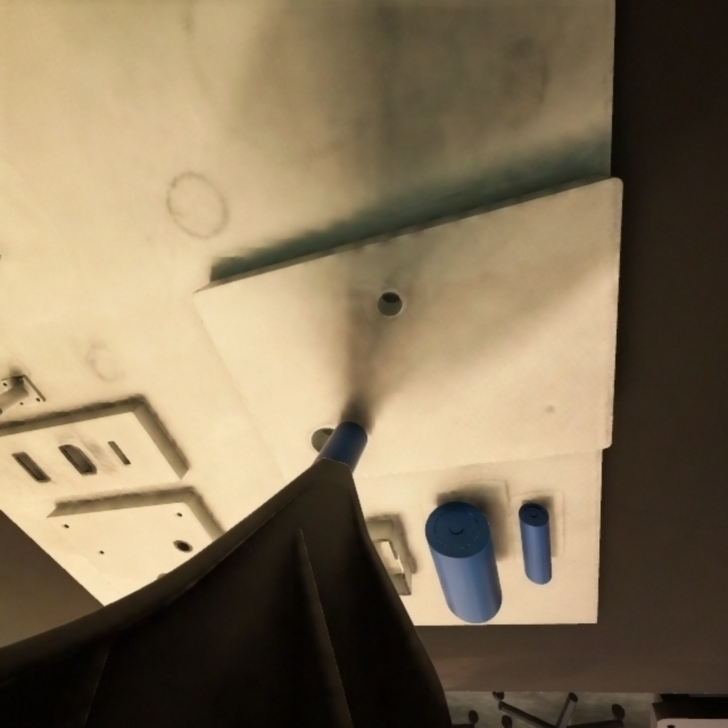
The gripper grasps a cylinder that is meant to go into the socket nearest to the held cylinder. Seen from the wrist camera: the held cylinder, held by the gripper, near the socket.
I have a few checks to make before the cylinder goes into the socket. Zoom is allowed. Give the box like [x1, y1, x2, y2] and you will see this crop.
[280, 370, 420, 510]
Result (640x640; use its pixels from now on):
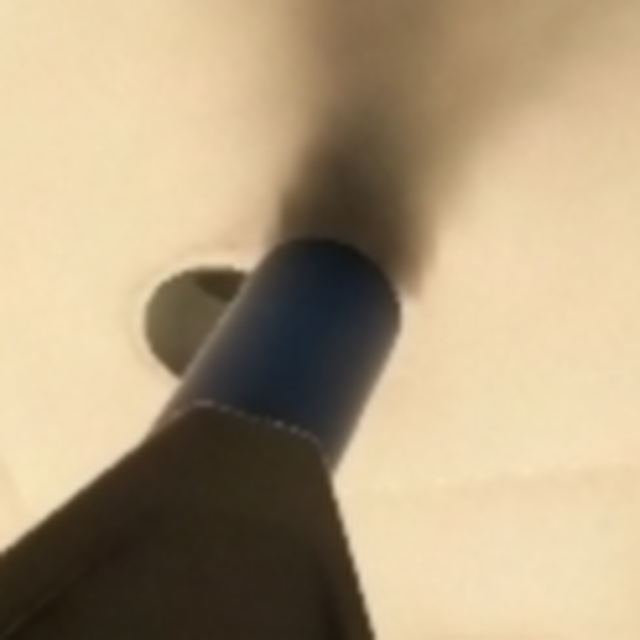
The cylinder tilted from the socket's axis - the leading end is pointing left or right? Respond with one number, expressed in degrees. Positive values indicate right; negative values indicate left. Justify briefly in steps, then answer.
Leading end at (325, 305)
10 mm back along its center line: (293, 363)
If it were straight, that would be at (309, 376)
The difference has a component of 19.1 px left
At about 10.86 px/mm, that's 19.1 / 10.86 = 1.8 mm
Its back end leans asin(1.8 / 10) = 10° that way, so its leading end points right
So: 10
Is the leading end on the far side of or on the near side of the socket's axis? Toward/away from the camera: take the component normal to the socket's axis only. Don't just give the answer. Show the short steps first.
Leading end at (325, 305), socket at (226, 333)
Gap along the axis ≈ 3.4 mm
Pushed straight in, it lands at (331, 282)
Its miss has a component of 76.6 px to the near side
Scale that way ≈ 7.52 px/mm
Offset = 76.6 / 7.52 = 10.2 mm
So: near side
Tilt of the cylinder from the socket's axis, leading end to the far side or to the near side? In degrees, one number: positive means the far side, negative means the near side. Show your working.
If it were straight, the cylinder would be seen about 42° from end-on
It's seen about 37° from end-on
Its back end leans 42 - 37 = 5° to the near side, so its leading end points to the far side
So: 5
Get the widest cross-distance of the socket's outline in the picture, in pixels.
168
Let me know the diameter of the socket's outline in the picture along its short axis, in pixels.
125
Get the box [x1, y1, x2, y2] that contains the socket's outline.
[143, 267, 308, 396]
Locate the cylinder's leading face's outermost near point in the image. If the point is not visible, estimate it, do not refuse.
(345, 240)
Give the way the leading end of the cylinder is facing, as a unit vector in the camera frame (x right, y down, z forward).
[0.27, -0.35, 0.90]
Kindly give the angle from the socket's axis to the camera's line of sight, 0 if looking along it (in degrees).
43
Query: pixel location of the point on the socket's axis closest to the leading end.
(219, 356)
